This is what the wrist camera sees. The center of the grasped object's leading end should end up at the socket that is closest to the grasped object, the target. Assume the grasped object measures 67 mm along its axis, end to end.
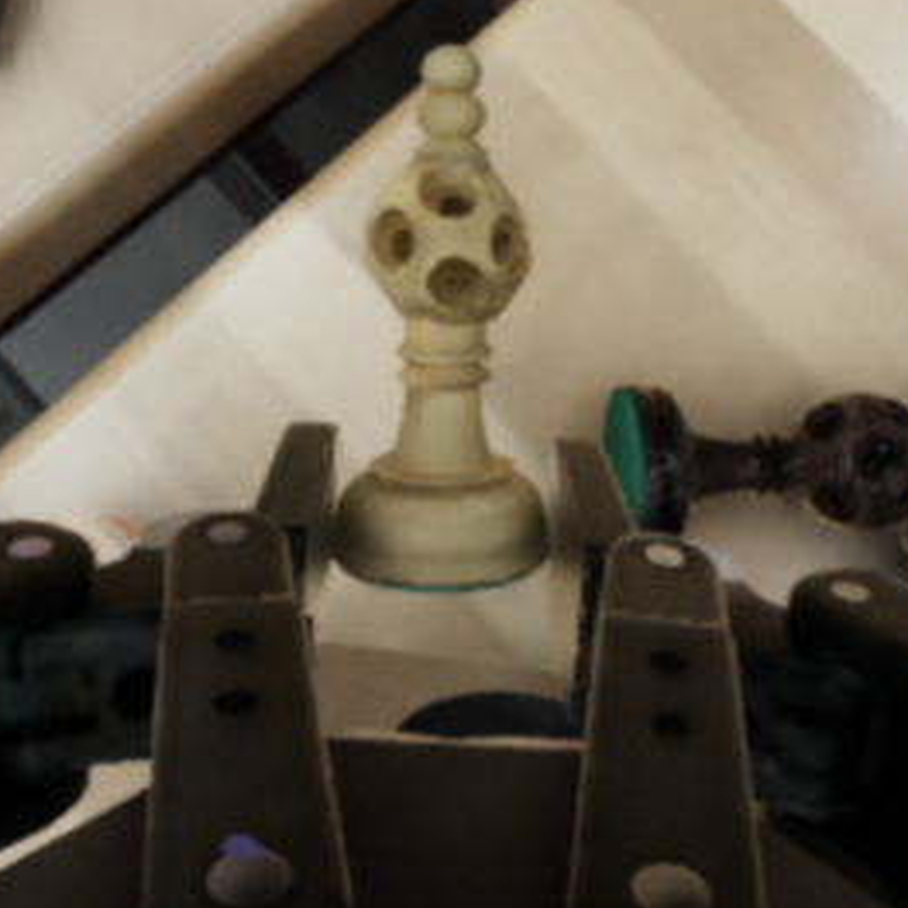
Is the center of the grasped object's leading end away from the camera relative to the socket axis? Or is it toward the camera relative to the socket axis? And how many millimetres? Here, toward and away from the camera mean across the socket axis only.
toward, 5.9 mm
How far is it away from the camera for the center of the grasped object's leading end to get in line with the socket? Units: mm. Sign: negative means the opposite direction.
5.9
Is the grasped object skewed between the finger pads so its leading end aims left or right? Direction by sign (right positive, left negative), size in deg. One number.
4
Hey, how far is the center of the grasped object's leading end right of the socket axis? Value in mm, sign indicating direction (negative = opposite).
-9.0
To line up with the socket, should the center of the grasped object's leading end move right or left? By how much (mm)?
right, 9.0 mm
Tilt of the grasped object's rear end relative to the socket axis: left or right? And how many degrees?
0°
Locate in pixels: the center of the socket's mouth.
(503, 741)
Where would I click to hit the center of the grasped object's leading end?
(440, 556)
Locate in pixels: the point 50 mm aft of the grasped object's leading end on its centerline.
(444, 180)
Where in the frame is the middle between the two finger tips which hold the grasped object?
(442, 499)
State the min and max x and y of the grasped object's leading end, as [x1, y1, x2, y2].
[331, 520, 551, 597]
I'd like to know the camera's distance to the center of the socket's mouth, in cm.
19.0 cm
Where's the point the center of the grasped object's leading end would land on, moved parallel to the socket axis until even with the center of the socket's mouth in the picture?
(436, 762)
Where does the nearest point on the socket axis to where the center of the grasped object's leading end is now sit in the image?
(507, 542)
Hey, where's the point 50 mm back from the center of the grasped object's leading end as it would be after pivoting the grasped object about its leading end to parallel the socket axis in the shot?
(446, 180)
